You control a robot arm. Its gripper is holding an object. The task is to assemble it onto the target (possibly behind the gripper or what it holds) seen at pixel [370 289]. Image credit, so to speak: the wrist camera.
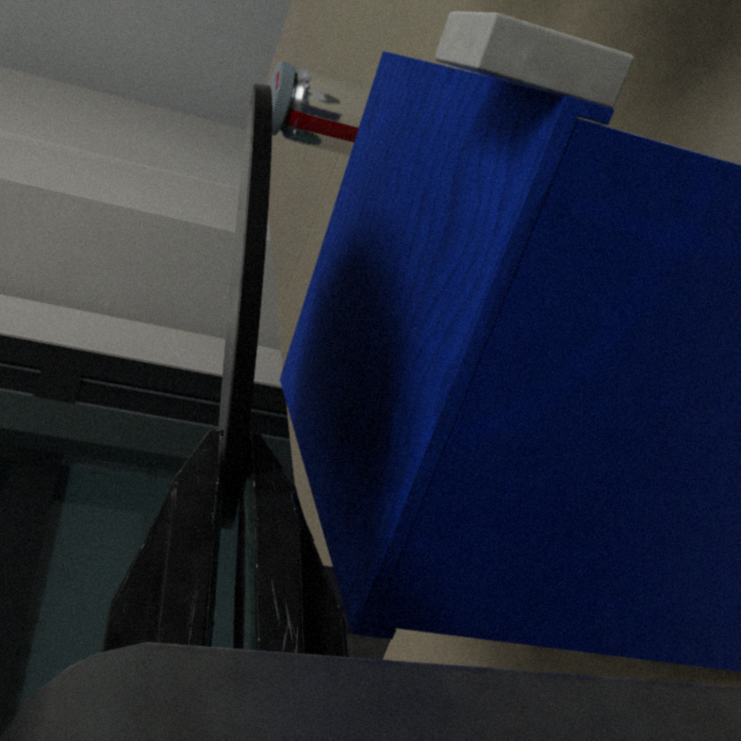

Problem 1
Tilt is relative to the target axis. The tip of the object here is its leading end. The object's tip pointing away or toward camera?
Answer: toward

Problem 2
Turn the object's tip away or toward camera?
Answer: away

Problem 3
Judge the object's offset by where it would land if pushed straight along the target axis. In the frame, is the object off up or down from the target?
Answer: down

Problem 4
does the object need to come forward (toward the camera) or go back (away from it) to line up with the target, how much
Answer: back, 20 mm

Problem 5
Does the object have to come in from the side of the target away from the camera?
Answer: No

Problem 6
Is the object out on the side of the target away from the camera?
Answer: No

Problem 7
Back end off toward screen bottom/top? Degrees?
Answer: Toward screen bottom, 7.2°

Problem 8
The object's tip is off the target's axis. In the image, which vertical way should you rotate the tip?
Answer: Down

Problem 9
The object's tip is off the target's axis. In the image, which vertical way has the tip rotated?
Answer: Up
